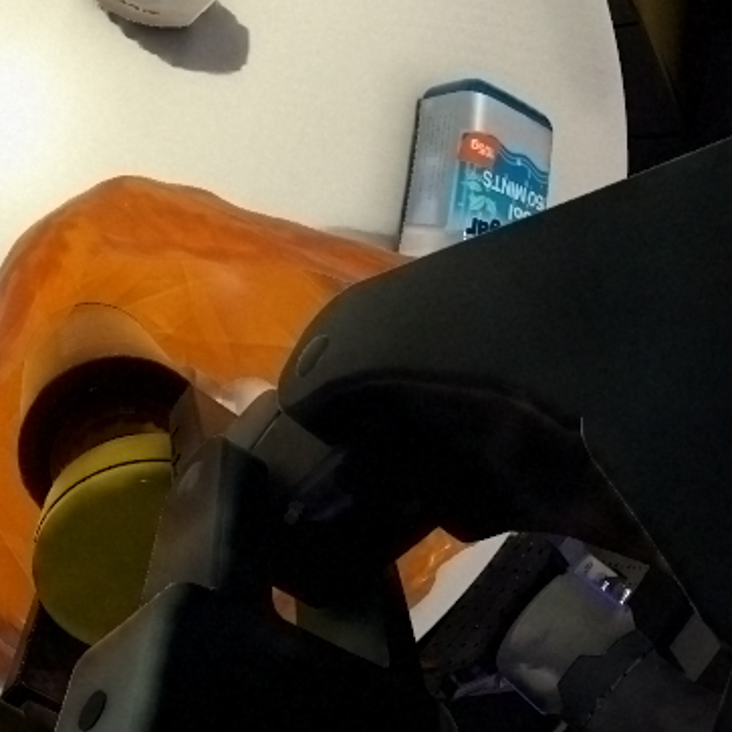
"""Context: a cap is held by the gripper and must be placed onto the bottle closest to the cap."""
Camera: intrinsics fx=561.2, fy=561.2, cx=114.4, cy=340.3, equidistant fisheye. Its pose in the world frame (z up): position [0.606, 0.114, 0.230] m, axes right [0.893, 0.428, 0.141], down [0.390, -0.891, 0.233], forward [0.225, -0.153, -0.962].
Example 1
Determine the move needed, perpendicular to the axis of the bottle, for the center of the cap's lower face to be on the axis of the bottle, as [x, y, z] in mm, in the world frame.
[1.0, -1.8, 0.0]
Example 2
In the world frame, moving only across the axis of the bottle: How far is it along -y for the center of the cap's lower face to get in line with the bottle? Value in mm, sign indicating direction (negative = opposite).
1.8
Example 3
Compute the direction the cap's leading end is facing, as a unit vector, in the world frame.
[0.12, 0.07, -0.99]
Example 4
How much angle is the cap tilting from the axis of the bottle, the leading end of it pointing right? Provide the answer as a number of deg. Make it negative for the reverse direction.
7.9
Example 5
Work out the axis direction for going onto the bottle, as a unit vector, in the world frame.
[0.00, 0.00, -1.00]
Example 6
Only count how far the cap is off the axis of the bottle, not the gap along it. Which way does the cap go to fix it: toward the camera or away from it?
Away from the camera, 2.0 mm.
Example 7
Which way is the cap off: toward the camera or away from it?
Toward the camera, 2.0 mm.
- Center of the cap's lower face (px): (148, 530)
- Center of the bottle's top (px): (136, 504)
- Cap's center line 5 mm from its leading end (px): (150, 546)
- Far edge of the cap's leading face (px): (175, 605)
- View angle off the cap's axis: 34.1°
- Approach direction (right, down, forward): [-0.14, -0.23, 0.96]
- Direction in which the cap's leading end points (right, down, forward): [0.00, -0.25, 0.97]
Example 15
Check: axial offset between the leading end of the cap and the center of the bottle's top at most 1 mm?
No
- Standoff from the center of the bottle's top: 13.6 mm
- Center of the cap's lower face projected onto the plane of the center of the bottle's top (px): (136, 495)
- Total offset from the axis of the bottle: 2.1 mm
